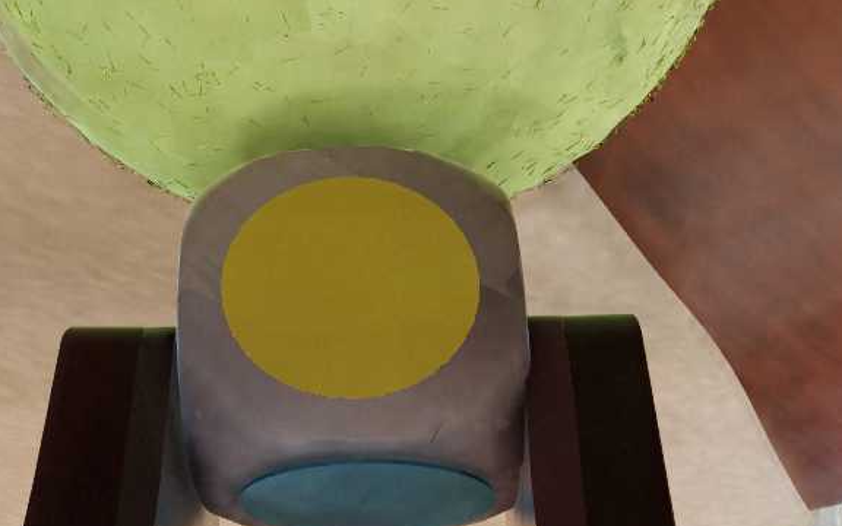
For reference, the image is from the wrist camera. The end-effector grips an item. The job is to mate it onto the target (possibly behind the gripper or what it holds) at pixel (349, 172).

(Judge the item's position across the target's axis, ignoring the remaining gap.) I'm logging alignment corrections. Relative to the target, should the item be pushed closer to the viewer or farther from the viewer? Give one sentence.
It should be pushed farther from the viewer.
